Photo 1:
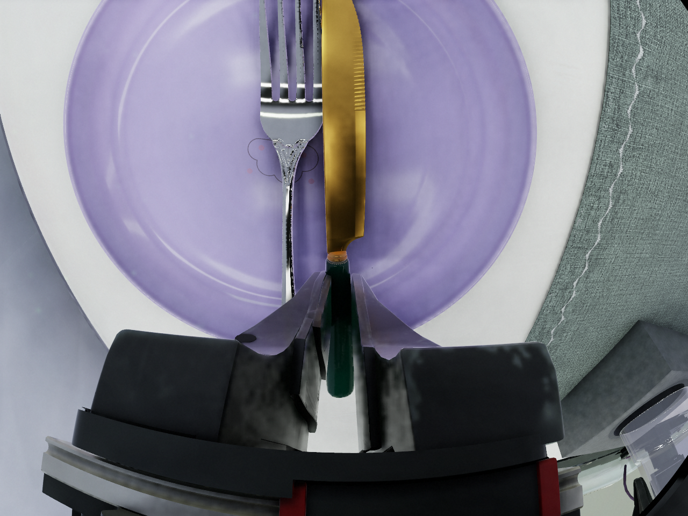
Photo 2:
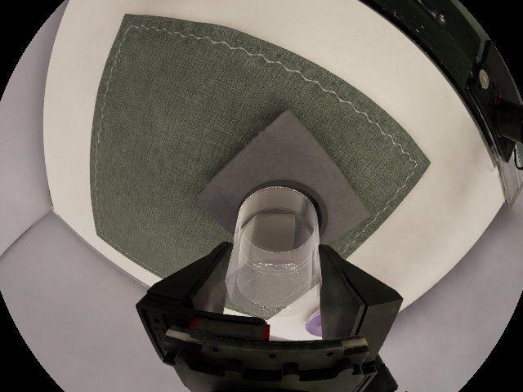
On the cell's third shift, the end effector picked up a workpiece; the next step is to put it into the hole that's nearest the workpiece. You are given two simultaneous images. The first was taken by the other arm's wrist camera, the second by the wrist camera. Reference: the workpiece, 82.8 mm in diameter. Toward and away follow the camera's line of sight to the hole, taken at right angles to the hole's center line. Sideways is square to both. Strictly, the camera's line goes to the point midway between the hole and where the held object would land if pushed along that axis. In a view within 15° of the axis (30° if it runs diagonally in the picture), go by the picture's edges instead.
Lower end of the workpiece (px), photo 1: (655,412)
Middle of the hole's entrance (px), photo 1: (650,411)
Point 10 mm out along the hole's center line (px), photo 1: (654,420)
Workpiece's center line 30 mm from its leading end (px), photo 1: (666,438)
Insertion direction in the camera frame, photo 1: [0.03, -0.58, 0.82]
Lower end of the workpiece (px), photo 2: (277,223)
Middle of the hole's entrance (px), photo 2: (282,222)
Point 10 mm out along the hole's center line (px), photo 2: (282,227)
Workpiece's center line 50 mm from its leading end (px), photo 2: (275,256)
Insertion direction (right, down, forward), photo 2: [0.11, -0.46, 0.88]
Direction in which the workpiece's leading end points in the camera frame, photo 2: [0.10, -0.41, 0.91]
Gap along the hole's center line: 3.4 mm
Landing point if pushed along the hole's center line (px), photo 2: (277,221)
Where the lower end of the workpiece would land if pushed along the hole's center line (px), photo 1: (654,409)
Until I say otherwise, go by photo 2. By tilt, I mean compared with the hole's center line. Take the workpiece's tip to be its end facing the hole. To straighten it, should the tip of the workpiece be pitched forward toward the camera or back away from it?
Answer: The tip should be pitched forward toward the camera.
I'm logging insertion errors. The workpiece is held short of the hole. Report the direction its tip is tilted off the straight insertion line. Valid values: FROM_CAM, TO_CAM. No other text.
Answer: FROM_CAM
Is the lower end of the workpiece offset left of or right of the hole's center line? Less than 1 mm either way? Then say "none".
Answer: Left
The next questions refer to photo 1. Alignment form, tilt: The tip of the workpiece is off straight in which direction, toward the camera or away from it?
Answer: The tip is off straight by 3° toward the camera.
